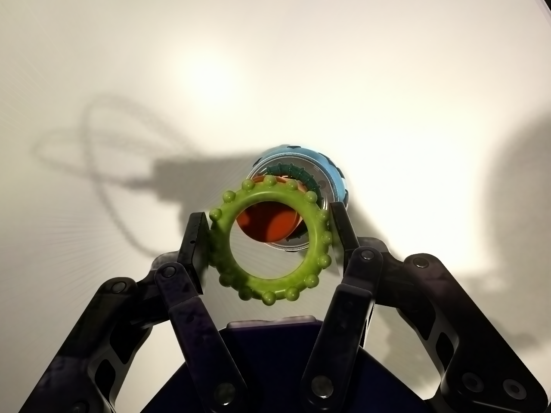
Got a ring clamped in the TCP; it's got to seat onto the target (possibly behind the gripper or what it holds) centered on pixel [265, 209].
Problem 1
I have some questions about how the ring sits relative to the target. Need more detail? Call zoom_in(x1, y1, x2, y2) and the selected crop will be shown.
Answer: zoom_in(140, 90, 360, 310)
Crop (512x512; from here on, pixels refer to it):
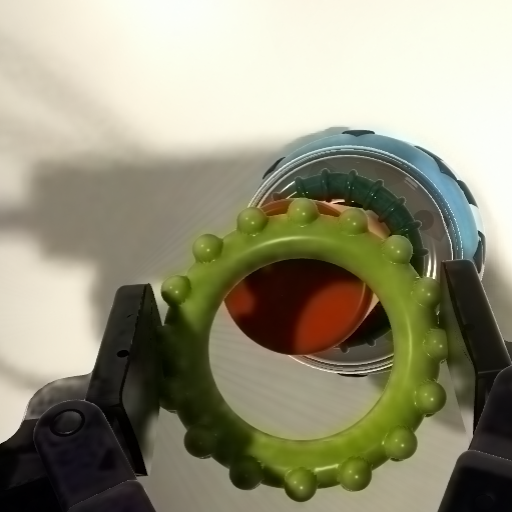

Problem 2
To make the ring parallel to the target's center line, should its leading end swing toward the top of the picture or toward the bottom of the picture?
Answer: up

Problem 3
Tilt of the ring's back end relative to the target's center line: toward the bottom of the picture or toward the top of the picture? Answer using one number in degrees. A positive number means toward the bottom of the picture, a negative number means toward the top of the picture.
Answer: -18

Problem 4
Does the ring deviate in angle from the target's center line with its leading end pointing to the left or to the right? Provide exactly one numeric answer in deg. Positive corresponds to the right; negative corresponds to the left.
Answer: -10

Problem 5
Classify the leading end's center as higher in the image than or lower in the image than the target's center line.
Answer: lower

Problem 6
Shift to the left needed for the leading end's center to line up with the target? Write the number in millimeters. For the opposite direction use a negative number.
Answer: 5.0

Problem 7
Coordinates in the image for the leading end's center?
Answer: [302, 351]

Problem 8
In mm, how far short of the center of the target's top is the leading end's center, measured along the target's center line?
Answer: Unclear when looking along the axis: probably 6 to 27 mm. A side view would help.

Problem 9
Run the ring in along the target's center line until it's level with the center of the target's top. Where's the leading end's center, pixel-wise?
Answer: [312, 342]
